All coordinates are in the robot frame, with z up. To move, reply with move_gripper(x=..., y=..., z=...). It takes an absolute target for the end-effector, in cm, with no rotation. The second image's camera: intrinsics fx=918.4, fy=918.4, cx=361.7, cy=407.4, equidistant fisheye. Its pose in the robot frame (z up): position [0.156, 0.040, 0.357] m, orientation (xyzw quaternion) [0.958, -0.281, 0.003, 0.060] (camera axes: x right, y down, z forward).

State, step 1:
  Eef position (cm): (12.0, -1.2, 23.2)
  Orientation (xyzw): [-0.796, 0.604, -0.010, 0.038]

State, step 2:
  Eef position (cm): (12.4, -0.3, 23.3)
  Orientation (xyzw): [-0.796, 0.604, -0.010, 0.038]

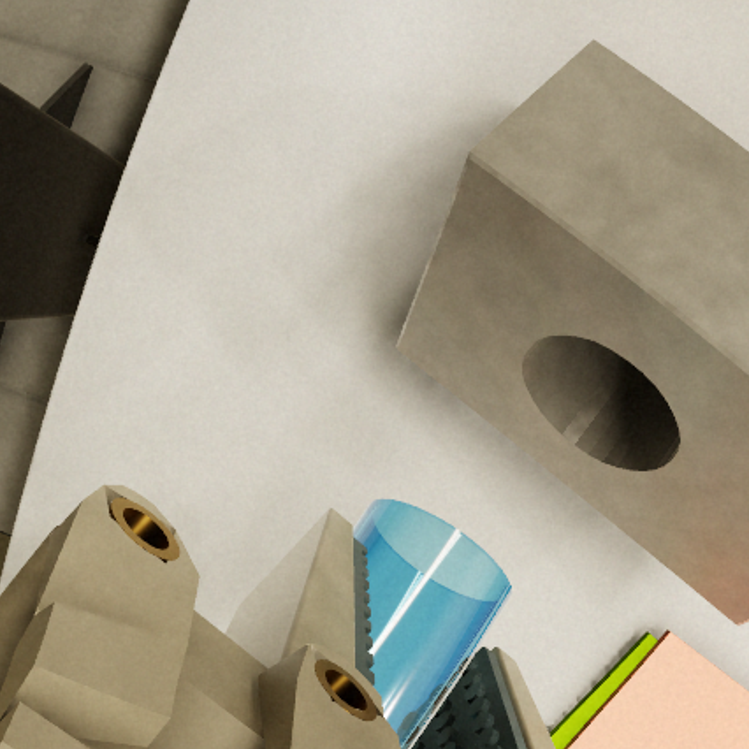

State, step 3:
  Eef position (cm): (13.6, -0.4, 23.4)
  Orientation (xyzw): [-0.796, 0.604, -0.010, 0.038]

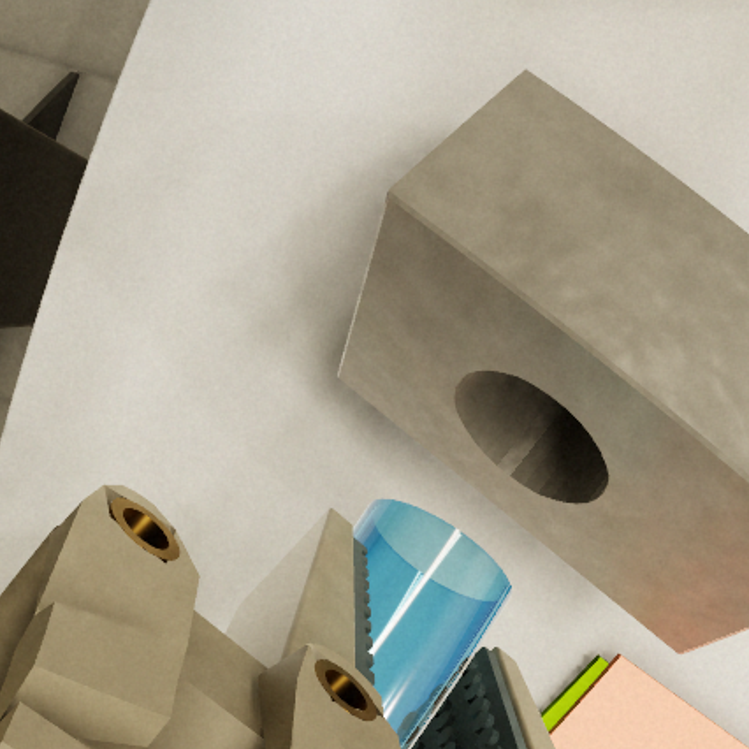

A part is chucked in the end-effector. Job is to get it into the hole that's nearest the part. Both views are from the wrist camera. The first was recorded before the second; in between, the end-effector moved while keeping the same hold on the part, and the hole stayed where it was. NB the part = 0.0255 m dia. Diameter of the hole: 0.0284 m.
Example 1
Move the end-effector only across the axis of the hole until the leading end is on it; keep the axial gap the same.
move_gripper(x=13.7, y=-0.2, z=23.7)
